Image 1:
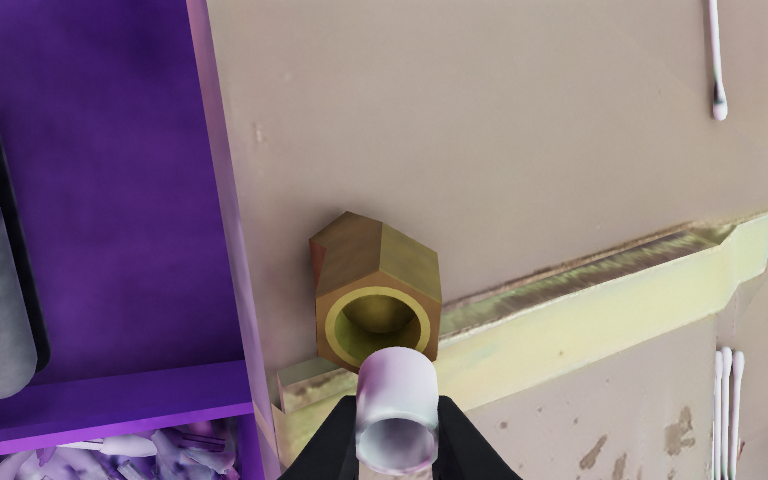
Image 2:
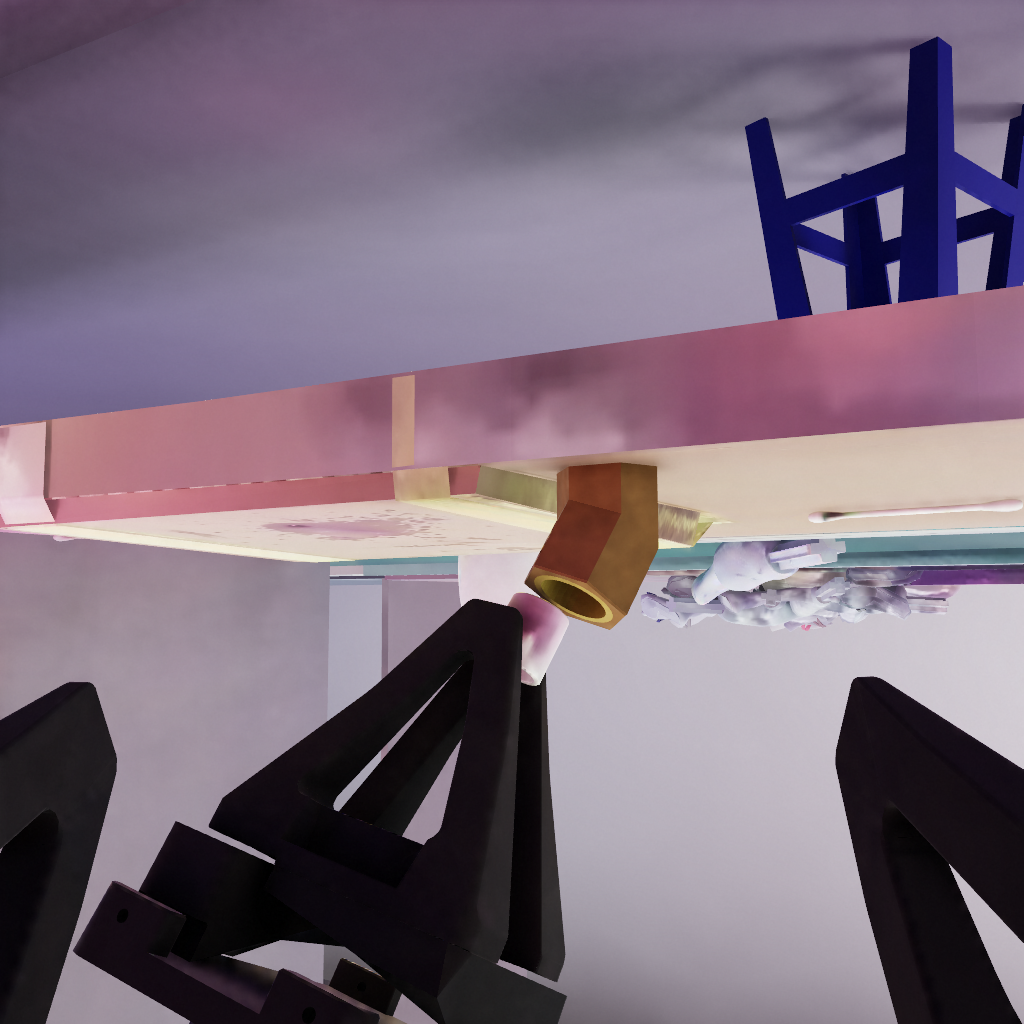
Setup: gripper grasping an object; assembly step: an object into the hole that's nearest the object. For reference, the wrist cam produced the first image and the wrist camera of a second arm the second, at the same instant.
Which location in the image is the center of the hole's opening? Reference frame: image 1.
(377, 330)

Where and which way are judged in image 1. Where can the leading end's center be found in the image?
(397, 375)

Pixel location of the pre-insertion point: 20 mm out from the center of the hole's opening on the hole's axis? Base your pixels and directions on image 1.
(372, 403)

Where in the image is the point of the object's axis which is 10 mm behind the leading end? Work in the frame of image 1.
(397, 413)

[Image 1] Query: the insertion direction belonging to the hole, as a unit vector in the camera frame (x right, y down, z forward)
[0.03, -0.48, 0.88]

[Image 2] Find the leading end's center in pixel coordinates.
(541, 608)

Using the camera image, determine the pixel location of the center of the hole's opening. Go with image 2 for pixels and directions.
(573, 599)

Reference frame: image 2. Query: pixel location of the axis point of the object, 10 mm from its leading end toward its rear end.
(523, 642)

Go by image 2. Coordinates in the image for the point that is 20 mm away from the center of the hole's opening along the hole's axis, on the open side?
(537, 670)

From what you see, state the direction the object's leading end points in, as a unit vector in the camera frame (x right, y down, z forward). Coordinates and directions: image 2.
[0.46, -0.81, 0.37]

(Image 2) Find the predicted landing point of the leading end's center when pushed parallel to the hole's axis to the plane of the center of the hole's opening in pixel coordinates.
(547, 597)

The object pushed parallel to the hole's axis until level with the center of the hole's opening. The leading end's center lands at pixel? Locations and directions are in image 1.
(397, 365)

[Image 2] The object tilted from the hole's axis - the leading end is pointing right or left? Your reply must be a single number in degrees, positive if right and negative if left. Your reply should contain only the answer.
0.6

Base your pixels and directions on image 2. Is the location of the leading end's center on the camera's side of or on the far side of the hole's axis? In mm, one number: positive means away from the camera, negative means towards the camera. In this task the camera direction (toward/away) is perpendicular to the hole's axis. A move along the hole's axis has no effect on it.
7.8

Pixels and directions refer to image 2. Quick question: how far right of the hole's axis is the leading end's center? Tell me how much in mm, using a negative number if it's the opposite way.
-5.9

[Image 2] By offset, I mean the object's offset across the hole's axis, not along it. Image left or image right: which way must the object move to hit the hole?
Image right
